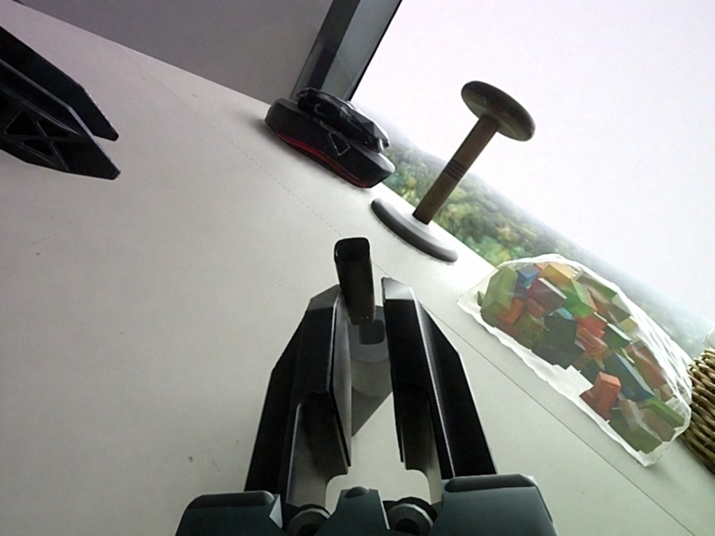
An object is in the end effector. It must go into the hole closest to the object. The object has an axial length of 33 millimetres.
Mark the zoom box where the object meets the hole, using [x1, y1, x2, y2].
[300, 200, 460, 360]
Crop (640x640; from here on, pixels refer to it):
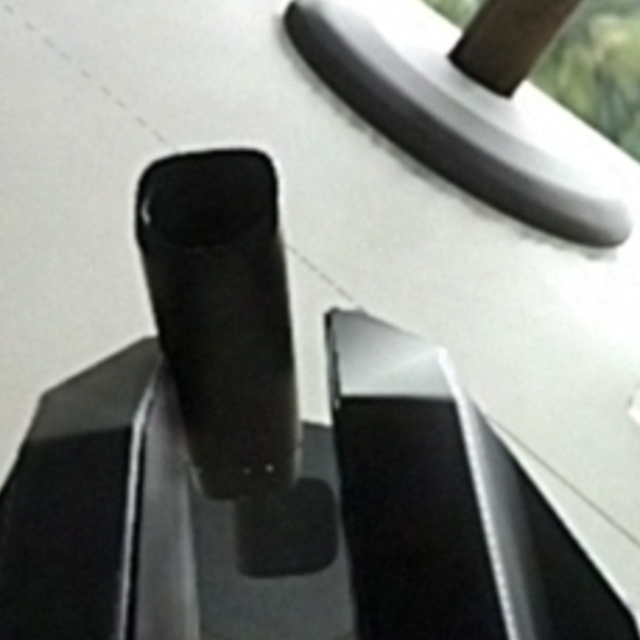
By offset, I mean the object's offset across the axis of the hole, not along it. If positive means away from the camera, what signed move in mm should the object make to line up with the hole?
+2.8 mm
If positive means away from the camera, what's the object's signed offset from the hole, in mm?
-2.8 mm
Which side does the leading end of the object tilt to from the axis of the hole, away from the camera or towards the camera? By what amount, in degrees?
1° away
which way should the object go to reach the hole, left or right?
right
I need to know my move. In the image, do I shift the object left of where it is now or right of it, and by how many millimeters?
Right of it, 2.7 mm
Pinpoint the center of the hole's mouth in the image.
(283, 526)
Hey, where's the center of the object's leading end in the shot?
(246, 455)
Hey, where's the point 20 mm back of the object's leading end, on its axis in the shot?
(225, 315)
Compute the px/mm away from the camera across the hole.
8.7
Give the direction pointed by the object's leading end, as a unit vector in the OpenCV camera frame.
[0.09, 0.65, 0.75]
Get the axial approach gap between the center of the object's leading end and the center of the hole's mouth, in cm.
1.72
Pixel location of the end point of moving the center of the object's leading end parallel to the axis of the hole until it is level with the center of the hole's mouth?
(259, 554)
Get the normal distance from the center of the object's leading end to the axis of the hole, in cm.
0.39
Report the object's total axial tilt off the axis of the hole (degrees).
1
